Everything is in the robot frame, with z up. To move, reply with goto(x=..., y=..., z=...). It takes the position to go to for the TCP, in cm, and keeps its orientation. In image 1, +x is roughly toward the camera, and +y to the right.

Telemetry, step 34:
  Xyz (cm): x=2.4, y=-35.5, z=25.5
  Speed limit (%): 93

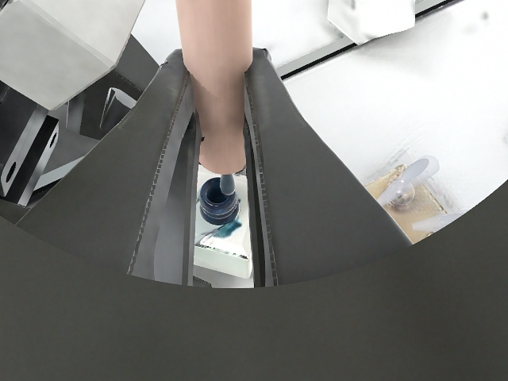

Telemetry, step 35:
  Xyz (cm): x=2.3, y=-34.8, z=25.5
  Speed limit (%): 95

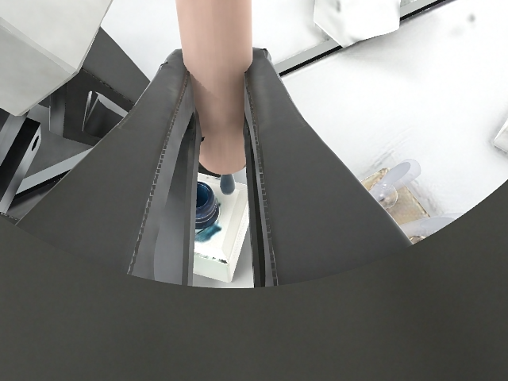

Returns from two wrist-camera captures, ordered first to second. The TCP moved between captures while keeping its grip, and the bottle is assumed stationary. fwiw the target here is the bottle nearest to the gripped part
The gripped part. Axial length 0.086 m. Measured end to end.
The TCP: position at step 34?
x=2.4, y=-35.5, z=25.5
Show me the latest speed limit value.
95%
